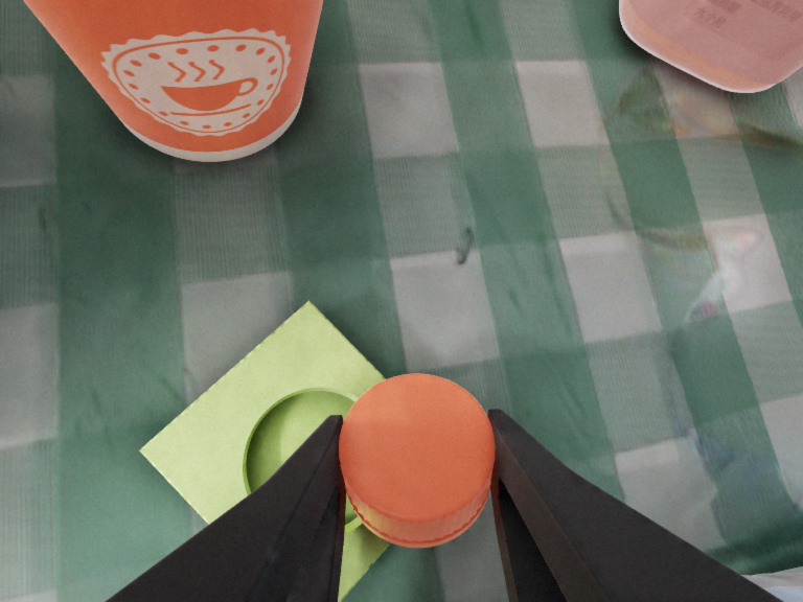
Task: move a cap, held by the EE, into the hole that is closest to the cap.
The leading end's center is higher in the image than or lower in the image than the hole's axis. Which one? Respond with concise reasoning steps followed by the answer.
Leading end at (417, 469), hole at (319, 461)
Gap along the axis ≈ 8.8 mm
Pushed straight in, it lands at (408, 467)
Its miss has a component of 7.4 px down in the image
Scale that way ≈ 4.37 px/mm
Offset = 7.4 / 4.37 = 1.7 mm
=> lower

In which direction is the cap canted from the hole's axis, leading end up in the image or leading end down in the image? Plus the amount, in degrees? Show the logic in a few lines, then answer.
Leading end at (417, 469)
10 mm back along its center line: (416, 452)
If it were straight, that would be at (428, 472)
The difference has a component of 20.3 px up in the image
At about 4.97 px/mm, that's 20.3 / 4.97 = 4.1 mm
Its rear end leans asin(4.1 / 10) = 24° that way, so its leading end points down in the image
=> 24° down

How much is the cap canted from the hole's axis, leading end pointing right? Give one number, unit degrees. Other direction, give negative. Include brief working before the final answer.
Leading end at (417, 469)
10 mm back along its center line: (416, 452)
If it were straight, that would be at (428, 472)
The difference has a component of 10.2 px left
At about 4.61 px/mm, that's 10.2 / 4.61 = 2.2 mm
Its rear end leans asin(2.2 / 10) = 13° that way, so its leading end points right
=> 13

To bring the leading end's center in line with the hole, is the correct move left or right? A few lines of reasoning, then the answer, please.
Leading end at (417, 469), hole at (319, 461)
Gap along the axis ≈ 8.8 mm
Pushed straight in, it lands at (408, 467)
Its miss has a component of 89.8 px right
Scale that way ≈ 4.15 px/mm
Offset = 89.8 / 4.15 = 21.6 mm
=> left

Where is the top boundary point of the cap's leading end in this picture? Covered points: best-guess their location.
(417, 404)

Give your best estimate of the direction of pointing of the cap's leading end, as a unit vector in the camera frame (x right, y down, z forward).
[0.04, 0.63, 0.78]

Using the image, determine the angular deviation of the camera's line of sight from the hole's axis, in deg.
4

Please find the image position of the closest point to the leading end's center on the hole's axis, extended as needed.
(321, 462)
